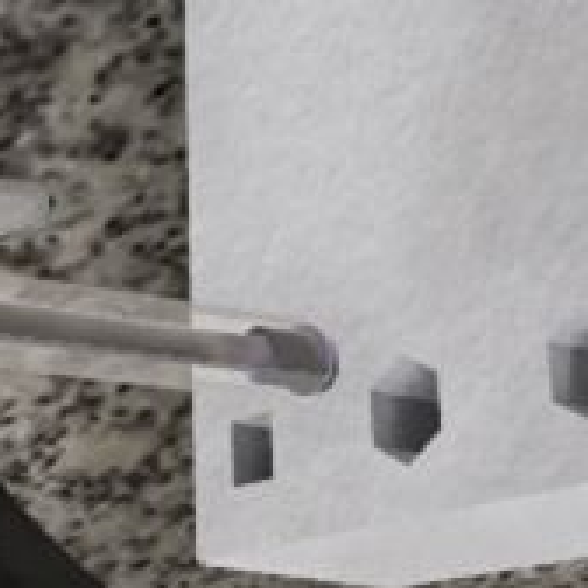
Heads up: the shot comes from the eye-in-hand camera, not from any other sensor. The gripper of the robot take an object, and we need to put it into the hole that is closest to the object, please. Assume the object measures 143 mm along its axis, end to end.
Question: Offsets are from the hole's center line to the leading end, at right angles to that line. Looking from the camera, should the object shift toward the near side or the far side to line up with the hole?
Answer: Far side
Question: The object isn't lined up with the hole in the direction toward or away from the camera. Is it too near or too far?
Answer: Too near
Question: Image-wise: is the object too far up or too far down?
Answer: Too far up
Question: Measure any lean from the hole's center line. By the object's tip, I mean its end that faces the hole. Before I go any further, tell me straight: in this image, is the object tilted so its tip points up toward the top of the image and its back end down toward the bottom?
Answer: Yes
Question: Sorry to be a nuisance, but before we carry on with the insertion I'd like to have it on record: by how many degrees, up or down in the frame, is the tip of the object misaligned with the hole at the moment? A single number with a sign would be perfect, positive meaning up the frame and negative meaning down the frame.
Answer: +2°
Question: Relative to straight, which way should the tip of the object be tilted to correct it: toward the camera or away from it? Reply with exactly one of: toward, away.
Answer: toward
